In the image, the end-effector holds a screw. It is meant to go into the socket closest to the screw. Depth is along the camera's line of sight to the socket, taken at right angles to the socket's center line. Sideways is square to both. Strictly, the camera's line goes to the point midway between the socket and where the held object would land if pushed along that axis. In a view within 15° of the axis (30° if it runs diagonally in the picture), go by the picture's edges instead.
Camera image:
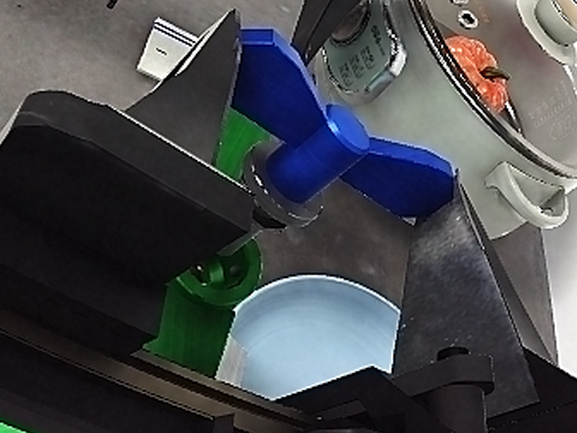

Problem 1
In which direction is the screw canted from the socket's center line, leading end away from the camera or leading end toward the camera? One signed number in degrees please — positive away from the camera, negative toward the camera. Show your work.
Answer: If it were straight, the screw would be seen about 36° from end-on
It's seen about 51° from end-on
Its tail end leans 51 - 36 = 15° away from the camera, so its leading end points toward the camera
Answer: -15
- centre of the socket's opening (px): (215, 253)
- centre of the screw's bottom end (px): (215, 239)
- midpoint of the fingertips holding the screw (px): (339, 109)
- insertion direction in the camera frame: [-0.54, 0.50, 0.68]
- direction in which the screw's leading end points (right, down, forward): [-0.67, 0.58, 0.46]
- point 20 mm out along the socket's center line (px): (250, 224)
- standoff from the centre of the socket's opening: 4.1 mm
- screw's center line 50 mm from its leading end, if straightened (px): (315, 150)
